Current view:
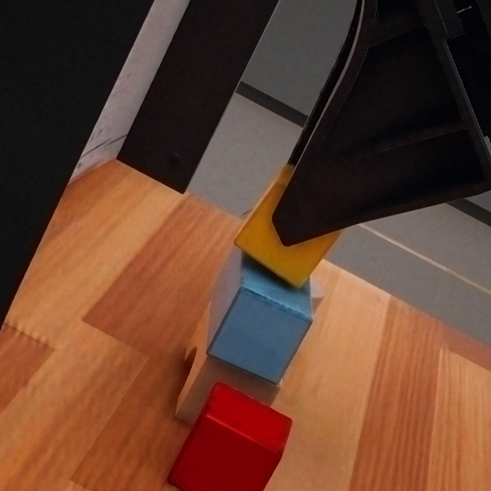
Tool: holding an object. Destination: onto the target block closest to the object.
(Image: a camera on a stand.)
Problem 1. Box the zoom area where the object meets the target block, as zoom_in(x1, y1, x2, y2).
zoom_in(190, 130, 390, 330)
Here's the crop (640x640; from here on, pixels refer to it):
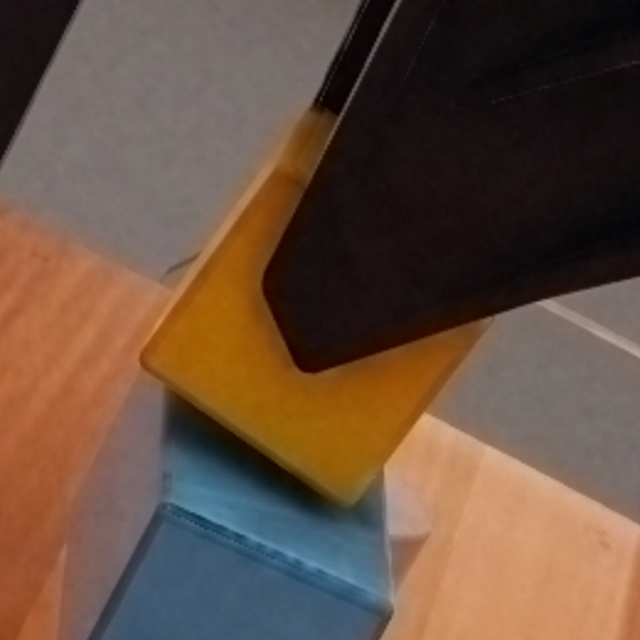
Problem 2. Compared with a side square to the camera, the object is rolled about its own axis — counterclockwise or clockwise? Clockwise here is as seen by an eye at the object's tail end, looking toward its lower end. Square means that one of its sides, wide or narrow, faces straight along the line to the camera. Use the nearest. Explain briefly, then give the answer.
Across its lower end, its midline runs from (152, 327) to (361, 474)
Square to the camera, that would run from (154, 324) to (360, 476)
So it's rolled about 4° counterclockwise
So: counterclockwise
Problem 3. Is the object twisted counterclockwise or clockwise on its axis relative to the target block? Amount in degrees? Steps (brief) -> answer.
Across its lower end, its midline runs from (152, 327) to (361, 474)
Matched to the target block, that would run from (151, 333) to (362, 466)
So it's rolled about 9° clockwise
So: clockwise, 9°
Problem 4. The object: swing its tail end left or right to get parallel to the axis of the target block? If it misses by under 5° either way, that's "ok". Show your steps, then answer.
Lower end at (257, 400)
10 mm back along its center line: (307, 334)
If it were straight, that would be at (296, 327)
The difference has a component of 12.5 px right
At about 8.81 px/mm, that's 12.5 / 8.81 = 1.4 mm
Its tail end leans asin(1.4 / 10) = 8° that way, so its lower end points left
So: left
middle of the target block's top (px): (278, 451)
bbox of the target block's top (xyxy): [159, 307, 400, 611]
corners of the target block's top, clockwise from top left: (169, 307), (383, 404), (400, 611), (159, 503)
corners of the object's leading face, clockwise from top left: (173, 291), (376, 434), (346, 516), (131, 365)
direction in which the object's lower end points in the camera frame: [-0.56, 0.76, 0.33]
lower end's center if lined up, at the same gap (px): (295, 419)
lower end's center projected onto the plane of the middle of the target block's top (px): (240, 432)
